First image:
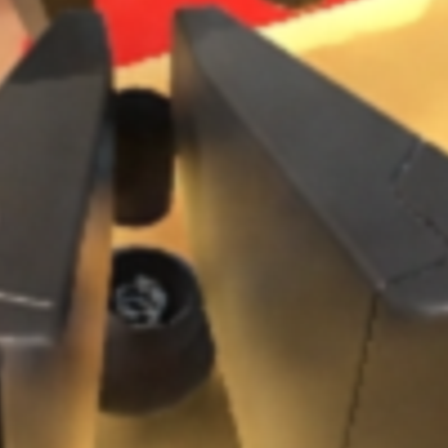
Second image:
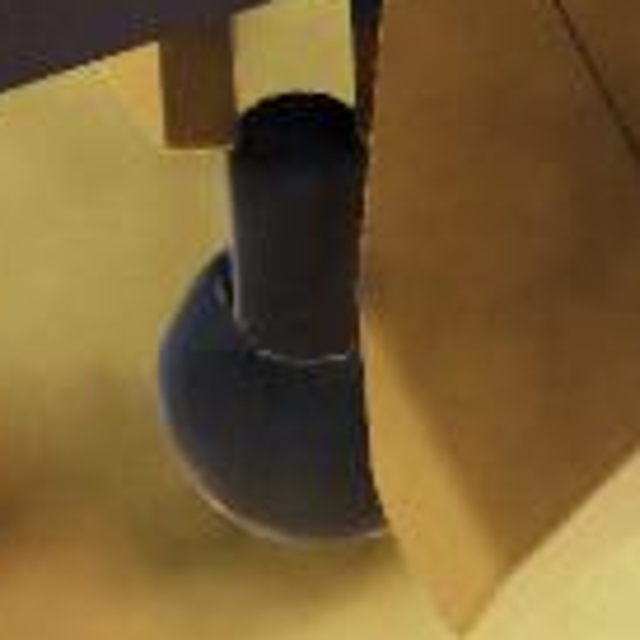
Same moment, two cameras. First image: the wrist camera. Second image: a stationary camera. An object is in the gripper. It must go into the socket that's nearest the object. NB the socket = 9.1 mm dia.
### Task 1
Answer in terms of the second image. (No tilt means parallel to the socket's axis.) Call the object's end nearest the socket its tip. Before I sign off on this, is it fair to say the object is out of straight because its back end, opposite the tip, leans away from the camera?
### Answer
No
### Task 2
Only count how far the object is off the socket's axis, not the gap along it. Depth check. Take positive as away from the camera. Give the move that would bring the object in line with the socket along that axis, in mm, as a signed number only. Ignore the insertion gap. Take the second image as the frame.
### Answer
+9.0
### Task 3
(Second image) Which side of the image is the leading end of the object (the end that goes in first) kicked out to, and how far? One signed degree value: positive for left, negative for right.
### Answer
5°
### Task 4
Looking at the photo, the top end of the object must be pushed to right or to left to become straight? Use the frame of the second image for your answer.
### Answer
left
